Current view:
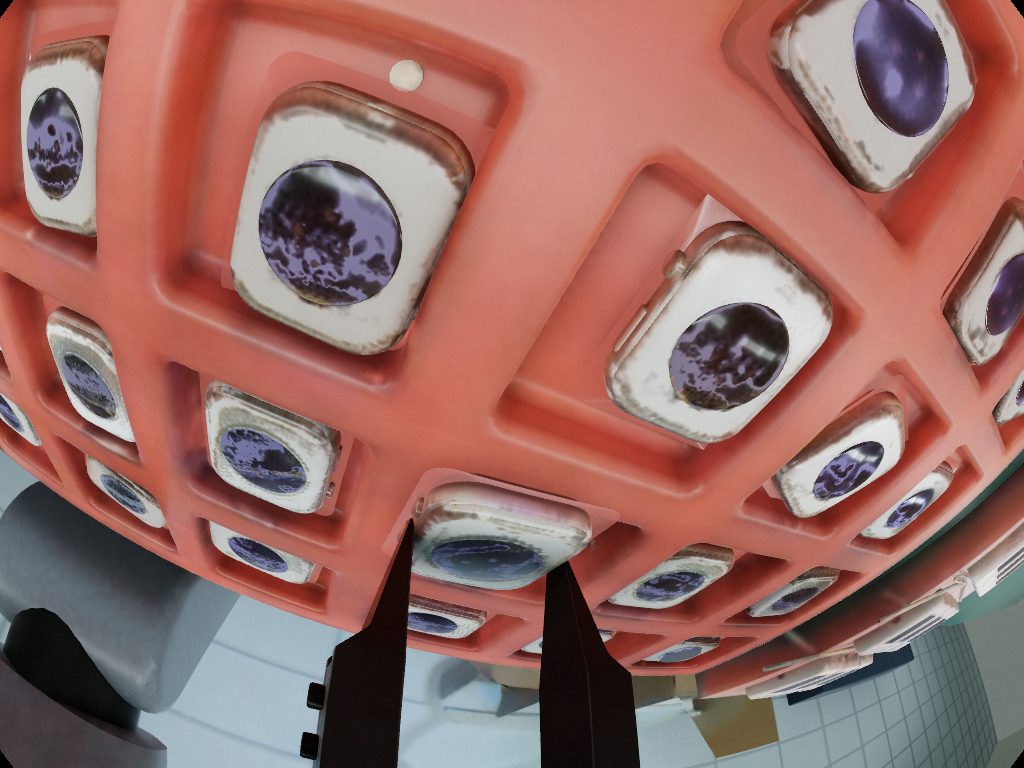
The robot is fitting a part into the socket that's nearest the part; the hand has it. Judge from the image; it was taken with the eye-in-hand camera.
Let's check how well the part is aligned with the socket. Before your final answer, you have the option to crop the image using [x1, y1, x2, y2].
[300, 160, 790, 650]
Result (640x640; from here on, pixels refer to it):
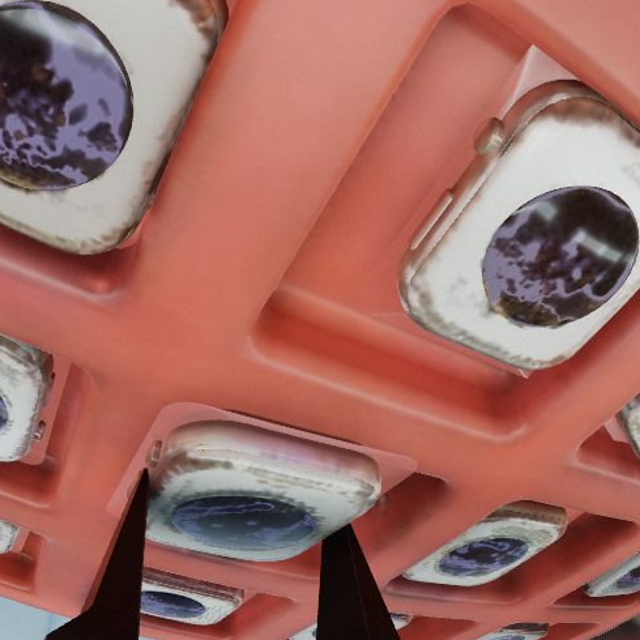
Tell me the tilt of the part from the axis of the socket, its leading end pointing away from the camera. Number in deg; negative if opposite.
-6
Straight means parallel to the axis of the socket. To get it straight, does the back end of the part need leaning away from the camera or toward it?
Toward the camera
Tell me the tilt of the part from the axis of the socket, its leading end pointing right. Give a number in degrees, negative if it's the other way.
-1
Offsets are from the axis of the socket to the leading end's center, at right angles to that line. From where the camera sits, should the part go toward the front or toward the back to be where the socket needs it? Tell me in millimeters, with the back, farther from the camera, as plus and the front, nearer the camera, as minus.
+21 mm
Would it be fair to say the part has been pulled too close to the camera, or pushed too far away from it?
pulled
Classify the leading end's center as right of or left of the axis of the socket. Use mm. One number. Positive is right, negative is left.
-7
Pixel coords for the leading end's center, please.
(246, 476)
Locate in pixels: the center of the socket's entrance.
(278, 518)
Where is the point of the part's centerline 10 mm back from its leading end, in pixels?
(243, 525)
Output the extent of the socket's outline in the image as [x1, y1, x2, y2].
[121, 408, 465, 581]
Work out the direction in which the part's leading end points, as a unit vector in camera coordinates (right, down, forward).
[0.02, -0.71, 0.71]
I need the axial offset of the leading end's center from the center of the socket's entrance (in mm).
2
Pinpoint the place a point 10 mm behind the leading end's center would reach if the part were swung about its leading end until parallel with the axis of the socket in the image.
(243, 523)
